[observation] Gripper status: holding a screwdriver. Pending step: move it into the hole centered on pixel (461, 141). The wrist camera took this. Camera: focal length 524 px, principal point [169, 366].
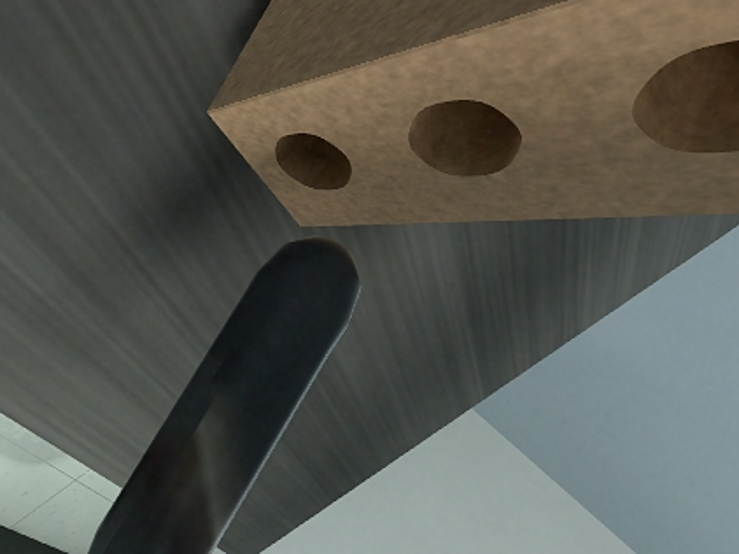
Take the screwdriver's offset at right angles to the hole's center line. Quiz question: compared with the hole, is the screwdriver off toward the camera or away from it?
Toward it
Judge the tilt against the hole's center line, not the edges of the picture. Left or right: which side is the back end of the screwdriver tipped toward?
Left
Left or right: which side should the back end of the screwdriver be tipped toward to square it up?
Right
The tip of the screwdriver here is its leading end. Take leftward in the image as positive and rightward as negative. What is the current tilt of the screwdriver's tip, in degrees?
-4°
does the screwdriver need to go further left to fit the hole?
no
